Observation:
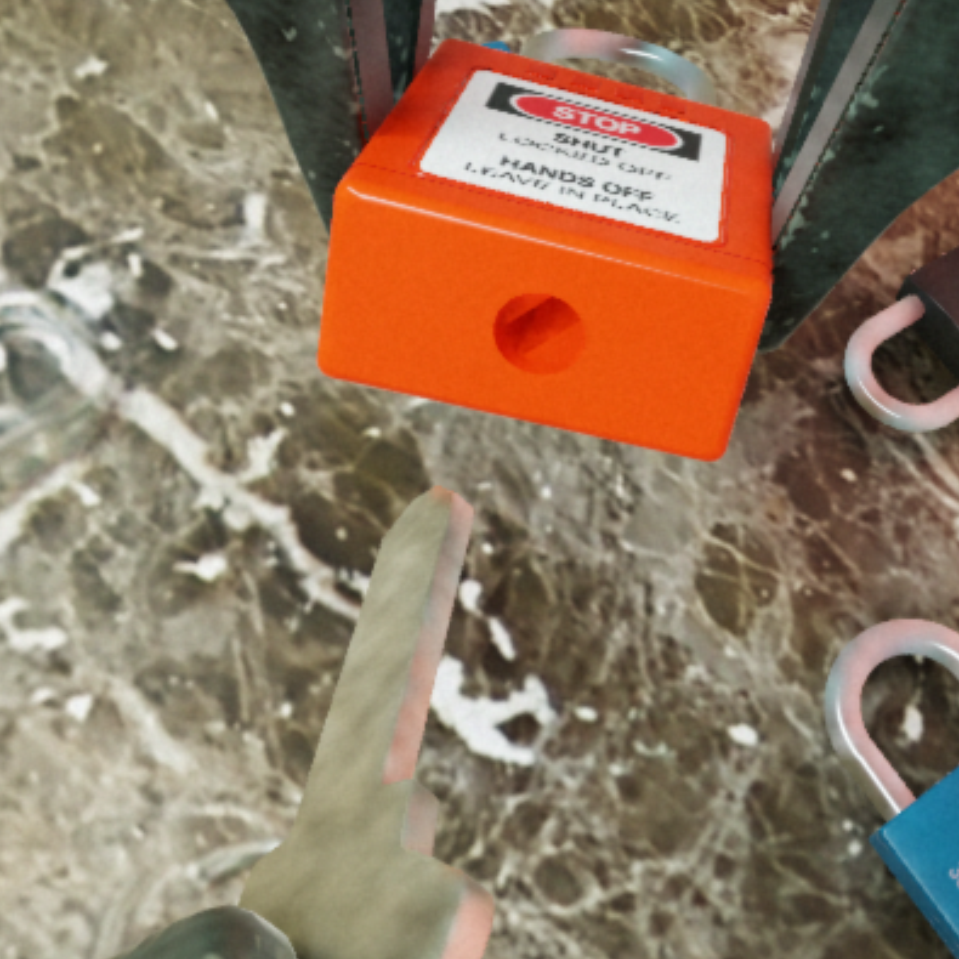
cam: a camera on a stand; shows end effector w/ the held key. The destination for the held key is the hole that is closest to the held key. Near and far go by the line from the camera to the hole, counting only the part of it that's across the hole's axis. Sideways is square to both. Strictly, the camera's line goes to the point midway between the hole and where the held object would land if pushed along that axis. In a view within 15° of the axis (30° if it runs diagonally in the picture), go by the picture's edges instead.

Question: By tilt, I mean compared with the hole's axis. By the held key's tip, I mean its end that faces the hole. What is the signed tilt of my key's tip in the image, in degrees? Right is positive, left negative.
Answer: -3°

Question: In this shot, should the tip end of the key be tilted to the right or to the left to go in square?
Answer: It should be tilted to the right.

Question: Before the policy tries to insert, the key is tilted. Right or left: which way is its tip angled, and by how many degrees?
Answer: Left, 3 degrees

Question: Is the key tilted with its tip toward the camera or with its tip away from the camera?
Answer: It's tilted 4° with its tip toward the camera.

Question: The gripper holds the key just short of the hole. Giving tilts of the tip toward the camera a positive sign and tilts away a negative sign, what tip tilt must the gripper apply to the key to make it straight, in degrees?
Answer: -4°

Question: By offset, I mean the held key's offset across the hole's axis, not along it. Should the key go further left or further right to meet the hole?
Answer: right
